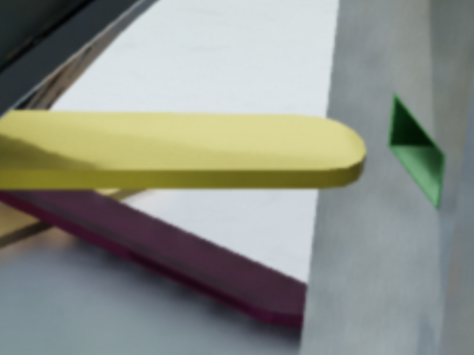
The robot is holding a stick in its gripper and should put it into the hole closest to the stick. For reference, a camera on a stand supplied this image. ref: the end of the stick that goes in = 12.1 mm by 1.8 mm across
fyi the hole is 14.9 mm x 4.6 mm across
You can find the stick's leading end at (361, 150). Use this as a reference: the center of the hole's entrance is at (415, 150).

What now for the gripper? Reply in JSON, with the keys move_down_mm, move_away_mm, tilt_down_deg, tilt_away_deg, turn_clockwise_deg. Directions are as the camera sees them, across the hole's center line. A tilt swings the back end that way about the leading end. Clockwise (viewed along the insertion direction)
{"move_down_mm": -0.1, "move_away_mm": 0.0, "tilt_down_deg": 0, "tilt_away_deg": 1, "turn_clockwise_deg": -4}
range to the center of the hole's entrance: 30.7 cm
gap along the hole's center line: 5 mm
